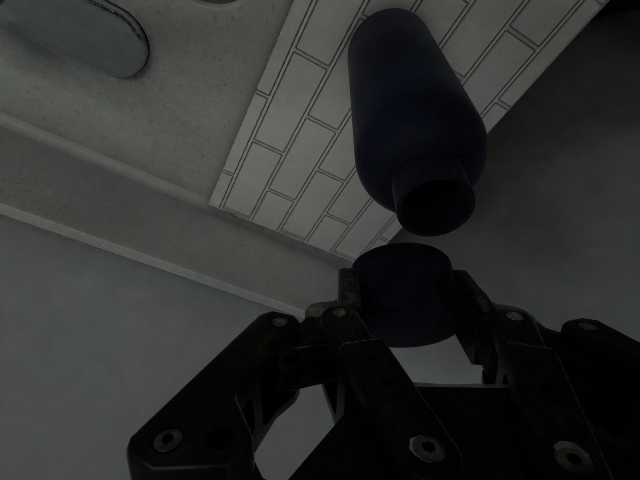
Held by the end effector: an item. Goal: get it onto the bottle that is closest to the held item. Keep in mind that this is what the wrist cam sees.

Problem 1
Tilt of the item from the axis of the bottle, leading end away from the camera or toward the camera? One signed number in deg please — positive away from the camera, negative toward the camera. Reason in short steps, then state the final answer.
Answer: If it were straight, the item would be seen about 48° from end-on
It's seen about 59° from end-on
Its tail end leans 59 - 48 = 11° away from the camera, so its leading end points toward the camera
So: -11
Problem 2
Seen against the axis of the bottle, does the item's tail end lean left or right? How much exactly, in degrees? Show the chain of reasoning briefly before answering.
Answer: Leading end at (399, 269)
20 mm back along its center line: (404, 312)
If it were straight, that would be at (406, 307)
The difference has a component of 3.3 px left
At about 2.55 px/mm, that's 3.3 / 2.55 = 1.3 mm
Its tail end leans asin(1.3 / 20) = 4° that way, so its leading end points right
So: 4° left
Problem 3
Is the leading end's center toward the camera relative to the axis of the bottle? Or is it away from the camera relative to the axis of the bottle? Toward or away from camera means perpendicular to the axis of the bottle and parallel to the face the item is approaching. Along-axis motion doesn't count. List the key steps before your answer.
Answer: Leading end at (399, 269), bottle at (435, 208)
Gap along the axis ≈ 31.6 mm
Pushed straight on, it lands at (391, 221)
Its miss has a component of 3.3 px away from the camera
Scale that way ≈ 1.57 px/mm
Offset = 3.3 / 1.57 = 2.1 mm
So: Away
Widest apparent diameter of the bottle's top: 81 px
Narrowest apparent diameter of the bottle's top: 58 px
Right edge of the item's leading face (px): (451, 262)
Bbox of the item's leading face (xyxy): [350, 241, 450, 292]
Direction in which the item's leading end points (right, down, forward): [0.03, -0.81, 0.58]
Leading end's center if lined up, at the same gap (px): (449, 256)
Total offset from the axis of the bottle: 21.3 mm
